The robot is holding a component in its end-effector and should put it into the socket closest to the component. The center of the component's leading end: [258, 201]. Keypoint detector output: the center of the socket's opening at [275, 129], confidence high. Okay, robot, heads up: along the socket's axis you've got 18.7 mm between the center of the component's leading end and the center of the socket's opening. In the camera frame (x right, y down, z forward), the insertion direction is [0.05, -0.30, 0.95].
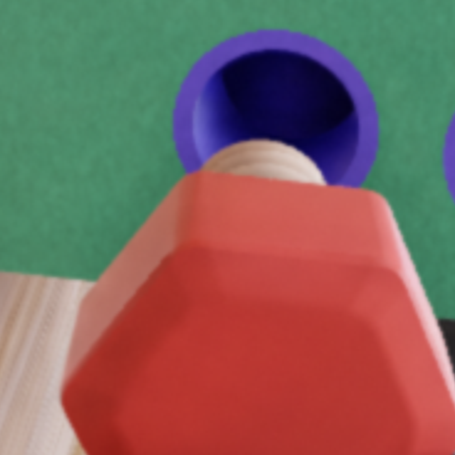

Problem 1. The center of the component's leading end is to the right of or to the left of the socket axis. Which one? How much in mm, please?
0 mm
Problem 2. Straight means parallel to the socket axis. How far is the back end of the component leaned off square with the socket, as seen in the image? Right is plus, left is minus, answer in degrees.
7°
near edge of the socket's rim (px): [298, 53]
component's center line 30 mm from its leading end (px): [265, 387]
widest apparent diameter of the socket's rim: 167 px
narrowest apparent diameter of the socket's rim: 156 px
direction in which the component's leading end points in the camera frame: [-0.08, -0.33, 0.94]
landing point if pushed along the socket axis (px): [279, 129]
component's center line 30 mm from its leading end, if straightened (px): [206, 376]
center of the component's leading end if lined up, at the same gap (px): [253, 201]
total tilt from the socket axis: 7°
